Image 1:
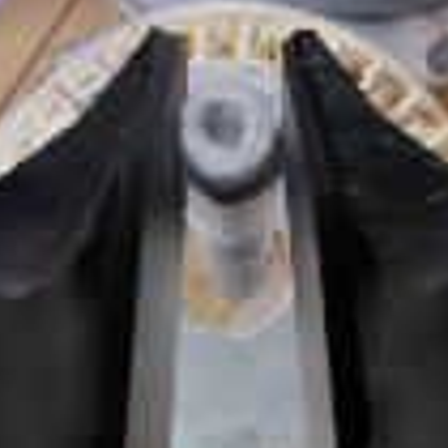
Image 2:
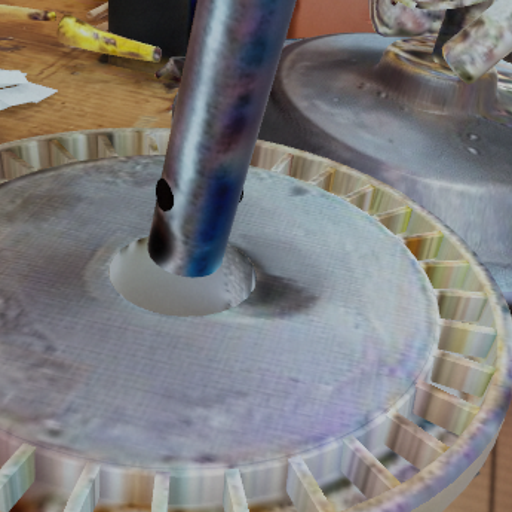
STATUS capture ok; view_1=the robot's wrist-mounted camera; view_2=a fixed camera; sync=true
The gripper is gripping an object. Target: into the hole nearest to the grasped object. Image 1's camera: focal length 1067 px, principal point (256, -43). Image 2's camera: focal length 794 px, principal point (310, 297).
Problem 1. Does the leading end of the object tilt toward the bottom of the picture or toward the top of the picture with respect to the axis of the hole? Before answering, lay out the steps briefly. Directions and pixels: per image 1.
Leading end at (237, 268)
50 mm back along its center line: (234, 225)
If it were straight, that would be at (269, 256)
The difference has a component of 31.1 px toward the top of the picture
At about 5.78 px/mm, that's 31.1 / 5.78 = 5.4 mm
Its back end leans asin(5.4 / 50) = 6° that way, so its leading end points toward the bottom of the picture
=> Down
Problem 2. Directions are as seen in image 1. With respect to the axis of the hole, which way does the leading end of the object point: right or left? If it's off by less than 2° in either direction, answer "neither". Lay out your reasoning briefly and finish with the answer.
Leading end at (237, 268)
50 mm back along its center line: (234, 225)
If it were straight, that would be at (269, 256)
The difference has a component of 34.4 px left
At about 5.55 px/mm, that's 34.4 / 5.55 = 6.2 mm
Its back end leans asin(6.2 / 50) = 7° that way, so its leading end points right
=> Right
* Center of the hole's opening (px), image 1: (235, 270)
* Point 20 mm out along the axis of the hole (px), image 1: (245, 266)
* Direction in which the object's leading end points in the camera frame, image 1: [0.00, 0.42, 0.91]
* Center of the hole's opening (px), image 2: (183, 271)
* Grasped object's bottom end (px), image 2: (185, 253)
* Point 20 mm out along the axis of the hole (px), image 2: (189, 176)
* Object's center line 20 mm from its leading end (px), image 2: (207, 162)
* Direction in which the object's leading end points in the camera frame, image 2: [-0.29, 0.74, 0.61]
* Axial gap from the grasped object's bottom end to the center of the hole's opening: 4.3 mm
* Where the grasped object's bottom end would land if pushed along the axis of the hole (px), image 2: (183, 272)
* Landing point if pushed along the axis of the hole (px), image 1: (235, 269)
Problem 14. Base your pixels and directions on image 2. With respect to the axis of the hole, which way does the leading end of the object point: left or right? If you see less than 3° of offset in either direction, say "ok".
Left
